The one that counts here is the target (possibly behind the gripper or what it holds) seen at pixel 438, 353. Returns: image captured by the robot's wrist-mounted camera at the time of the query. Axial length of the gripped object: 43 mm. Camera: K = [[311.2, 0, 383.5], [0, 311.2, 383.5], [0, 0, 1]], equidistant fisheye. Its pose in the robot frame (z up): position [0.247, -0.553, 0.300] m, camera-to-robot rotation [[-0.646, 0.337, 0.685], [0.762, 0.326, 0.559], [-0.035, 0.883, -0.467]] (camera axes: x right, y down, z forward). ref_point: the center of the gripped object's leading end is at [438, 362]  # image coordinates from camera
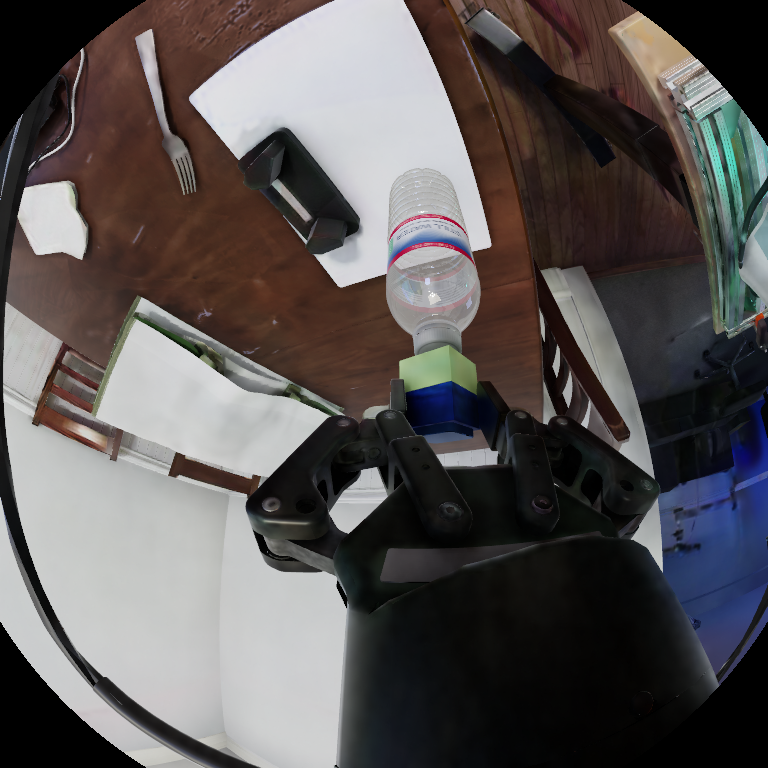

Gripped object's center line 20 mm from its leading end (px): [440, 396]
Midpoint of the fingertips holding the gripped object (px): [439, 394]
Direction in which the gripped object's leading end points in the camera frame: [0.01, -0.94, 0.34]
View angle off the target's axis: 57°
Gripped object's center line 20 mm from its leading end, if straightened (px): [440, 394]
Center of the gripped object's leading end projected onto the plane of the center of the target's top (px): [438, 354]
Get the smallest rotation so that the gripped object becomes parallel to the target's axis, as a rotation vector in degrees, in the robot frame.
[6, -5, 0]
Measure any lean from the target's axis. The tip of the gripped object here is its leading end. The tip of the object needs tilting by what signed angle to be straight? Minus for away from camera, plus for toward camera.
-8°
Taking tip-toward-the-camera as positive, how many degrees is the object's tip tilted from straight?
8 degrees
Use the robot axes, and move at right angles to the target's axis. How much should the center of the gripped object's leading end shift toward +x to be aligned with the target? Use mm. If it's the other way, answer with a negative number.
-0.4
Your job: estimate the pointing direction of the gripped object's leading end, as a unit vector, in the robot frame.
[-0.09, -0.11, -0.99]
